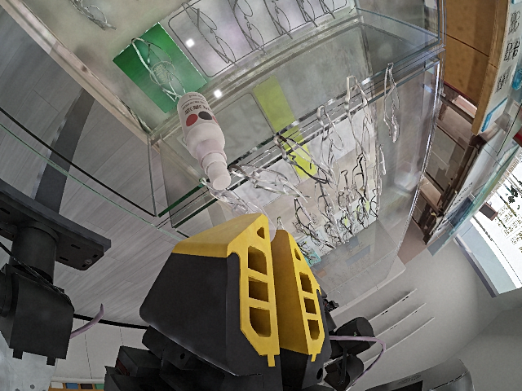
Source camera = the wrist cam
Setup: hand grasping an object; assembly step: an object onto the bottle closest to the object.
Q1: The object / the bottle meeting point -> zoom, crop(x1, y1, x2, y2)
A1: crop(190, 130, 290, 230)
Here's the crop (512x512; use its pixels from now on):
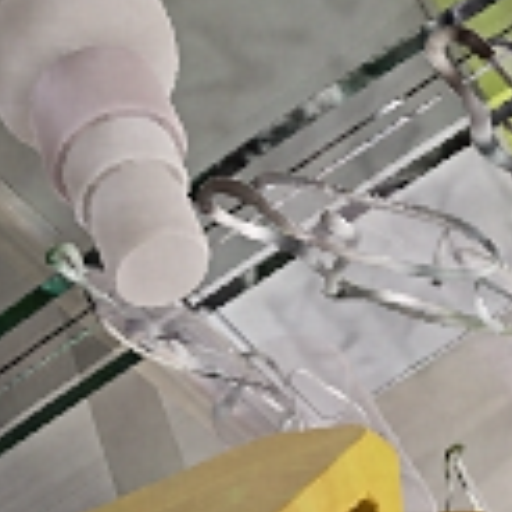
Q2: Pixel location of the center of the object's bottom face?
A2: (282, 397)
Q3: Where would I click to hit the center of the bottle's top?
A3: (162, 272)
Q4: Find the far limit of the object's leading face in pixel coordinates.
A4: (303, 447)
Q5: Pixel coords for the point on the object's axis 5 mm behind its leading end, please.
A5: (297, 425)
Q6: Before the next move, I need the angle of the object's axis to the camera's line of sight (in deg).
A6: 42
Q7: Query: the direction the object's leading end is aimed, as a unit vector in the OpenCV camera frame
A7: [-0.37, -0.54, 0.75]
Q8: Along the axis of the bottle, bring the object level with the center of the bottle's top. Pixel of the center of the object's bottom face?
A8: (219, 259)
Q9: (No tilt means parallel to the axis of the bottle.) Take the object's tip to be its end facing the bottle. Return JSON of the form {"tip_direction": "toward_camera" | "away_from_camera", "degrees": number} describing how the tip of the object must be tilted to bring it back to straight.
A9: {"tip_direction": "toward_camera", "degrees": 12}
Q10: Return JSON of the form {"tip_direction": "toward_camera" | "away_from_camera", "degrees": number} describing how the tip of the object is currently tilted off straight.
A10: {"tip_direction": "away_from_camera", "degrees": 12}
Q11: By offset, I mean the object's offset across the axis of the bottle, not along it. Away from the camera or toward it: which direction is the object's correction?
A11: Toward the camera.
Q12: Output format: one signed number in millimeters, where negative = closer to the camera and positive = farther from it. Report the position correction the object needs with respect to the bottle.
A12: -1.9
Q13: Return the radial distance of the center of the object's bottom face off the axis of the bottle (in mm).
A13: 7.2
